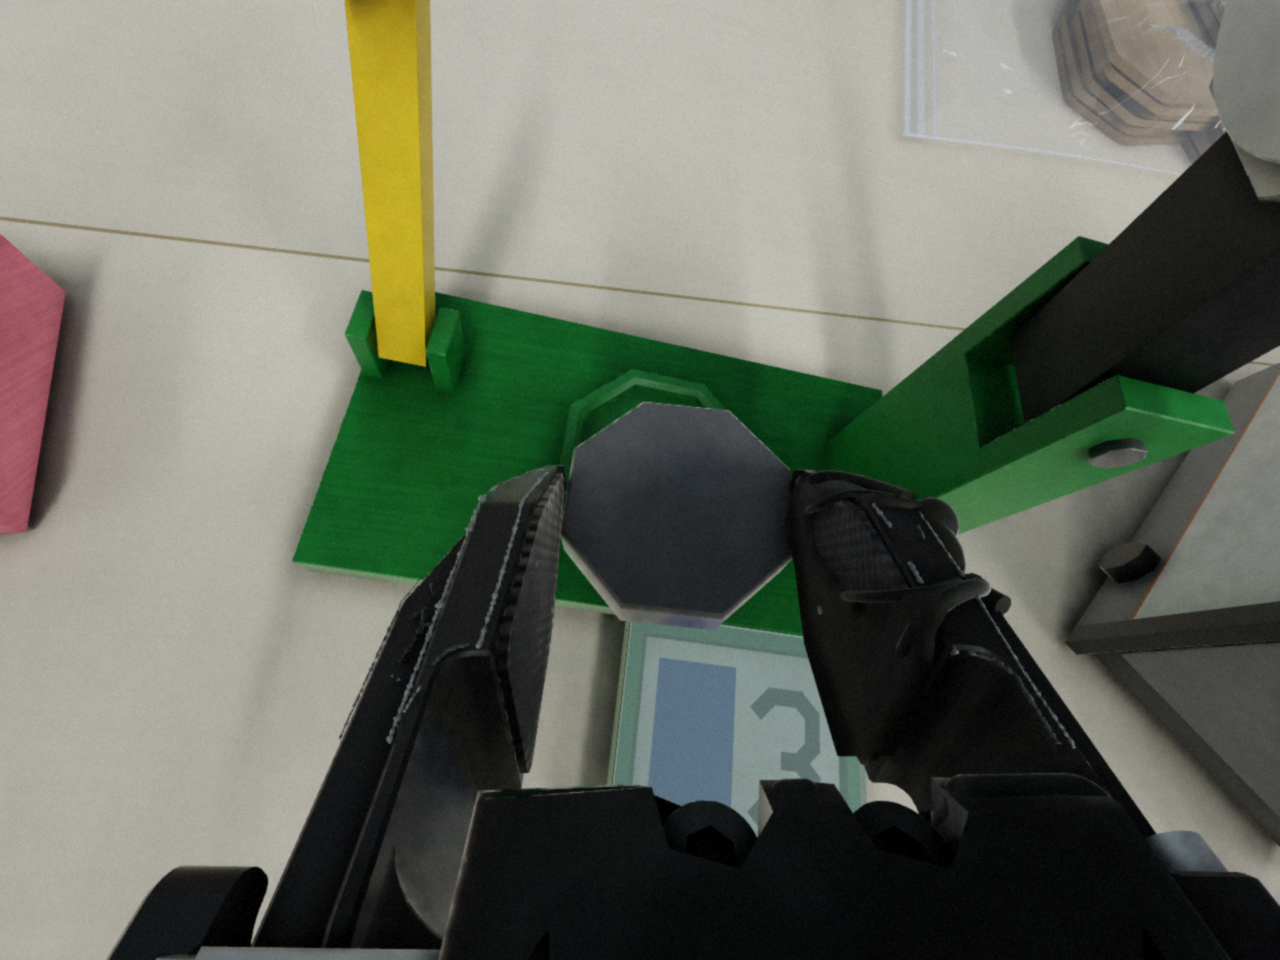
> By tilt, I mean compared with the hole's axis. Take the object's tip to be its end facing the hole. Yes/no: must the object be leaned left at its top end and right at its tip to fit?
no

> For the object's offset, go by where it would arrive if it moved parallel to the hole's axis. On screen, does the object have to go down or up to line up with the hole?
Up

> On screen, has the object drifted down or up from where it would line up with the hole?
Down

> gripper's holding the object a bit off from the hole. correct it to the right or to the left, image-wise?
to the right

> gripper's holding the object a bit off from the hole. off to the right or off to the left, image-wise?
to the left

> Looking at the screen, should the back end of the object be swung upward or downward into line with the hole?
downward

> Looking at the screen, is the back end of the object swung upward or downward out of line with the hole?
upward

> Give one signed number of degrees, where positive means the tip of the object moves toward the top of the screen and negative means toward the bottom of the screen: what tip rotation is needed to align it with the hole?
4.3
